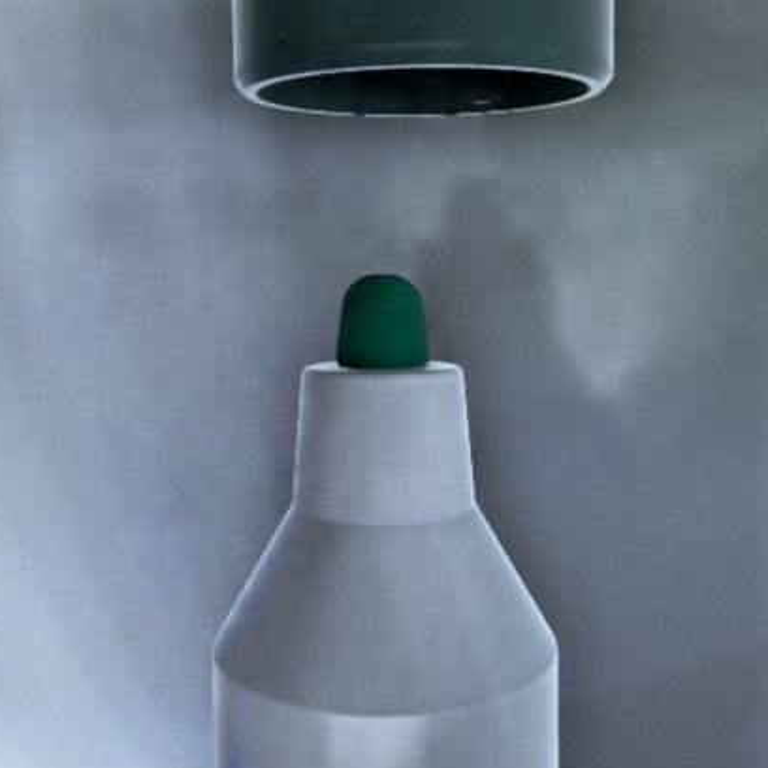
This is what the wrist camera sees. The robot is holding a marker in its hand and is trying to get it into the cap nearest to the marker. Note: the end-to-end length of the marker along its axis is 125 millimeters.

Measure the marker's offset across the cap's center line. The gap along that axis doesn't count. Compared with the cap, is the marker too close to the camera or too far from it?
Too close
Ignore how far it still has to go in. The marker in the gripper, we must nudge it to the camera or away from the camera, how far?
Away from the camera, 3.0 mm.
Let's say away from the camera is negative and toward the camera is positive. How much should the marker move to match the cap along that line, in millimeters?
-3.0 mm
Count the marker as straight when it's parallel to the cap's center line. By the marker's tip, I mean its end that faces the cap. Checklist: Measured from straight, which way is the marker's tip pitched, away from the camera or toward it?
The tip is pitched 4° away from the camera.
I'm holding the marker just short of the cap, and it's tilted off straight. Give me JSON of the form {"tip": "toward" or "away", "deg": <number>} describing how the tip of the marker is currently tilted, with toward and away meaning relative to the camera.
{"tip": "away", "deg": 4}
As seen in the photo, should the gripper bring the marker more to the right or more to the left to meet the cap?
It should bring it more to the right.
